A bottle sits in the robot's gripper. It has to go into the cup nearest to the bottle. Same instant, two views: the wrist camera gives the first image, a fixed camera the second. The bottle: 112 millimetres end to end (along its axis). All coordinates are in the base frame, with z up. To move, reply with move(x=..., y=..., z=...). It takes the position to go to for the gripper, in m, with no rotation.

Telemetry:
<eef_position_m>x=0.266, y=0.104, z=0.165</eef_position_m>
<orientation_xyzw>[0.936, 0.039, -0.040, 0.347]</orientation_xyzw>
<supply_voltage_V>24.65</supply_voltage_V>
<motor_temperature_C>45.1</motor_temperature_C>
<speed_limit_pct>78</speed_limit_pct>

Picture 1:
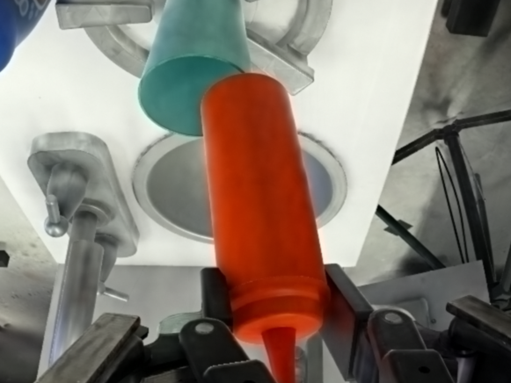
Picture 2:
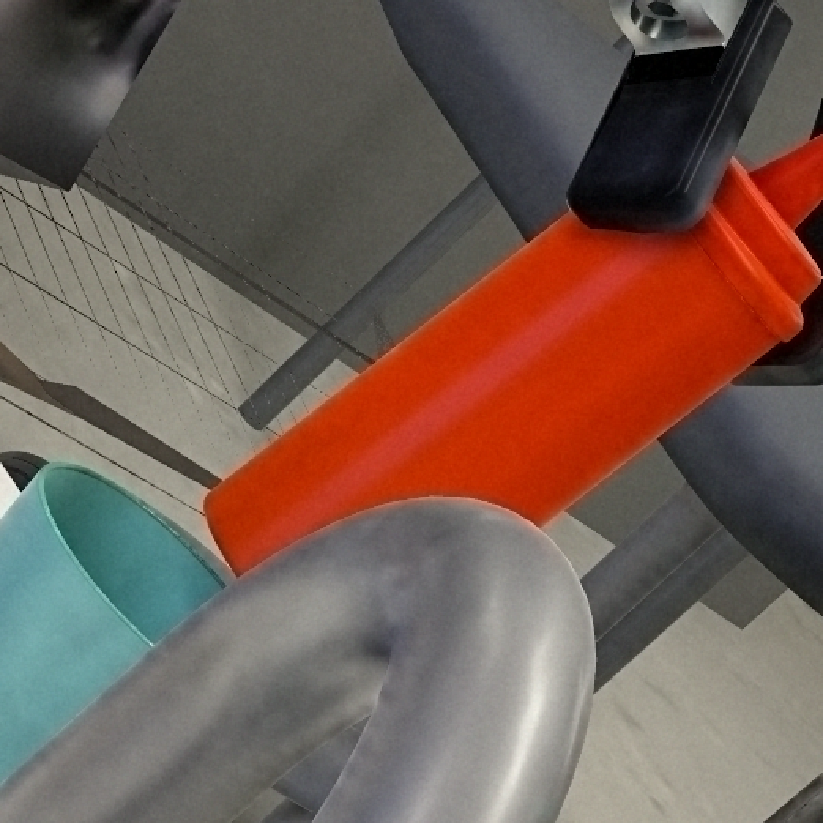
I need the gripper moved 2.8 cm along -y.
move(x=0.266, y=0.076, z=0.165)
